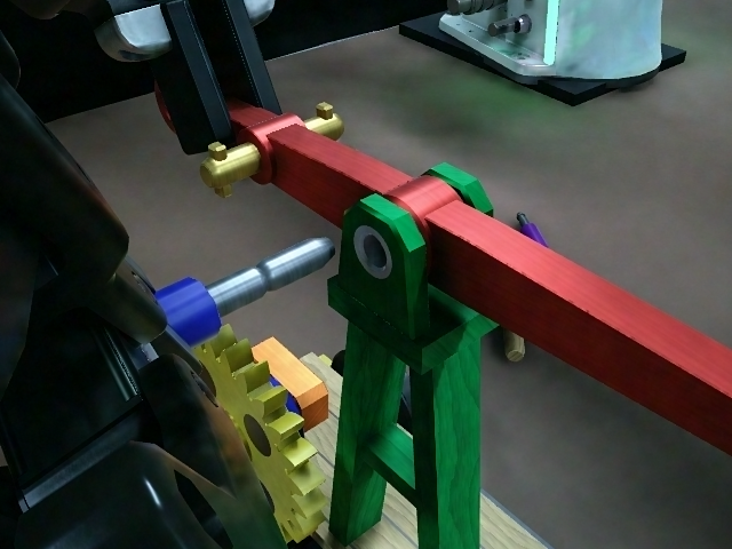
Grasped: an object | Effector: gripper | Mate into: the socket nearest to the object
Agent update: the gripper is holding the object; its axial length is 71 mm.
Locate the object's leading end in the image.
[328, 246]
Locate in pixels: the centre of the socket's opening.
[372, 252]
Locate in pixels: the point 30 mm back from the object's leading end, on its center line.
[210, 303]
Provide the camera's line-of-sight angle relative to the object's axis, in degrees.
59 degrees
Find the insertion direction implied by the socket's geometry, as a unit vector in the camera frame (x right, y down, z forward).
[0.75, -0.40, 0.53]
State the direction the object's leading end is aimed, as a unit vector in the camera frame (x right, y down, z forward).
[0.75, -0.39, 0.54]
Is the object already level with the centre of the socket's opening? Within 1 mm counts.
No
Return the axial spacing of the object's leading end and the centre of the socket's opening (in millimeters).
3.0 mm
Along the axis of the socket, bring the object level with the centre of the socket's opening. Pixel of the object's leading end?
[339, 241]
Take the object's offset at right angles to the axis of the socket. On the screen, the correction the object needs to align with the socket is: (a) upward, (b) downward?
(b) downward
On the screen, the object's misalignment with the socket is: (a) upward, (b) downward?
(a) upward
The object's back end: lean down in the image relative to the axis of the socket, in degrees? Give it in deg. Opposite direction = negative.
0
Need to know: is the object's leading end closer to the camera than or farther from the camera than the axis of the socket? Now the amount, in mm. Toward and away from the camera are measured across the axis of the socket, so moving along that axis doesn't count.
Farther, 10.3 mm
